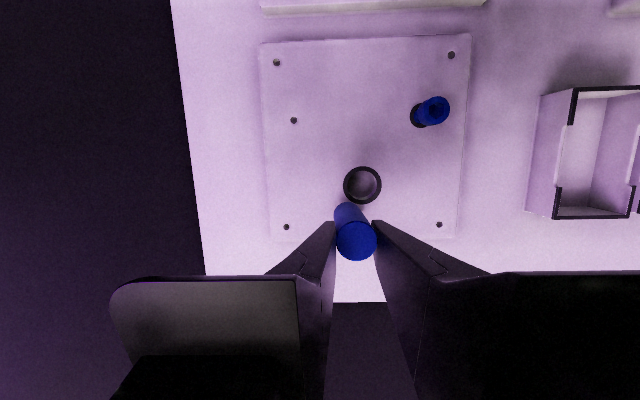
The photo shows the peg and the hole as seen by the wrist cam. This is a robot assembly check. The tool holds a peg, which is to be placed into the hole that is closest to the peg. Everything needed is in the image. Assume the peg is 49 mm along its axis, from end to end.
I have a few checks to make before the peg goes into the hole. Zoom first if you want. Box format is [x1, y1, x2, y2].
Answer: [260, 150, 420, 310]
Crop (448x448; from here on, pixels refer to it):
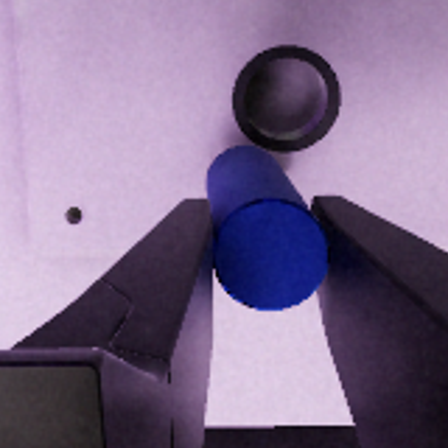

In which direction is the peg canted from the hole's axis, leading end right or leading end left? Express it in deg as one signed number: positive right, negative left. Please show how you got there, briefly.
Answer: Leading end at (244,183)
30 mm back along its center line: (257,220)
If it were straight, that would be at (258,231)
The difference has a component of 0.7 px left
At about 6.13 px/mm, that's 0.7 / 6.13 = 0.1 mm
Its tail end leans asin(0.1 / 30) = 0° that way
Answer: 0

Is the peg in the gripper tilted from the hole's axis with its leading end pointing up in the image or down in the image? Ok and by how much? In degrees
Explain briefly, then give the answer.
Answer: Leading end at (244,183)
30 mm back along its center line: (257,220)
If it were straight, that would be at (258,231)
The difference has a component of 10.9 px up in the image
At about 5.83 px/mm, that's 10.9 / 5.83 = 1.9 mm
Its tail end leans asin(1.9 / 30) = 4° that way, so its leading end points down in the image
Answer: 4° down

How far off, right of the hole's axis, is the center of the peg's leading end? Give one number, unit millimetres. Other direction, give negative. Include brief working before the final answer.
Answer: Leading end at (244,183), hole at (286,99)
Gap along the axis ≈ 2.8 mm
Pushed straight in, it lands at (243,179)
Its miss has a component of 40.5 px left
Scale that way ≈ 4.83 px/mm
Offset = 40.5 / 4.83 = 8.4 mm
Answer: -8.4

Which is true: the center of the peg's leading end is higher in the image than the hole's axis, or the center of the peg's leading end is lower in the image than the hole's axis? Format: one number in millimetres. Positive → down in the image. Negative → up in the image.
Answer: 17.0

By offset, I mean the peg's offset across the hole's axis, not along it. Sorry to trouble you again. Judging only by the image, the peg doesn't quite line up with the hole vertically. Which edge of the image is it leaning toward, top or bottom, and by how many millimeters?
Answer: Bottom, 17.0 mm

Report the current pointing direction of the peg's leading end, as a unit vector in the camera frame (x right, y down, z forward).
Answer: [0.04, -0.14, 0.99]

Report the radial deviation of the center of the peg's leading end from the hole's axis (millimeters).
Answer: 18.9
